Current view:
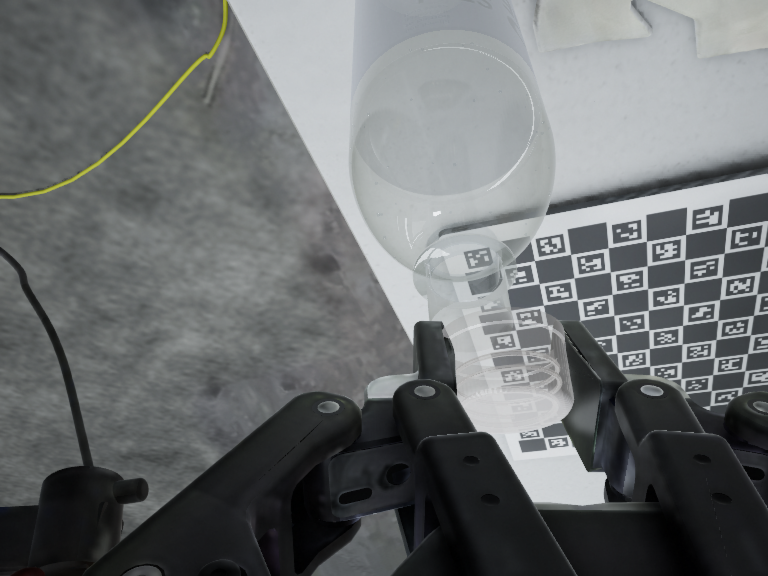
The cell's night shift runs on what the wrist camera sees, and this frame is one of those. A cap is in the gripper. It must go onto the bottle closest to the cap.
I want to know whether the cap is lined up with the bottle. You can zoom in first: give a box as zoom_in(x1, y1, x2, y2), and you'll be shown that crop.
zoom_in(280, 40, 720, 480)
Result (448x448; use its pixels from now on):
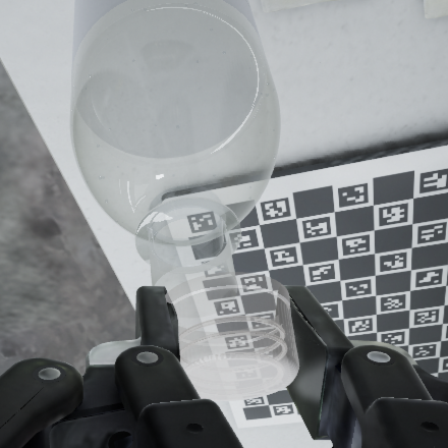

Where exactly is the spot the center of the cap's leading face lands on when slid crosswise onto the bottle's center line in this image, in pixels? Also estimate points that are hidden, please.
(200, 338)

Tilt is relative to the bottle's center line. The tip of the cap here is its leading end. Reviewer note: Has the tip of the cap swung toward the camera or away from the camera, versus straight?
The tip has swung 10° toward the camera.

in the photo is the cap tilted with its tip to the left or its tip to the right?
right

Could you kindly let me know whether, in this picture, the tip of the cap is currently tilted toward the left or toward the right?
The tip is tilted toward the right.

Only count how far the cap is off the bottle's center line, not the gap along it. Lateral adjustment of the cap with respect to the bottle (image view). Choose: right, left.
Left

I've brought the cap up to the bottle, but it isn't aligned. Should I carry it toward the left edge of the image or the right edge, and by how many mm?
The left edge, 7.0 mm

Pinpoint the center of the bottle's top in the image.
(188, 242)

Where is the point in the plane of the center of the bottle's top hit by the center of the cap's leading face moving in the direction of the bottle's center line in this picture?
(208, 207)

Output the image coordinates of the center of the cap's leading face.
(224, 304)

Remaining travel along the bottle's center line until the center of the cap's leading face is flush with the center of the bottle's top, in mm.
34.2 mm

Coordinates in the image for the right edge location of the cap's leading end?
(289, 298)

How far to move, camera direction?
13.0 mm away from the camera.

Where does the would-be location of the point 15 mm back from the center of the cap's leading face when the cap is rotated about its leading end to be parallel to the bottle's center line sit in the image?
(232, 355)

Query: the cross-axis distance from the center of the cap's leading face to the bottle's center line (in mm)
14.8 mm
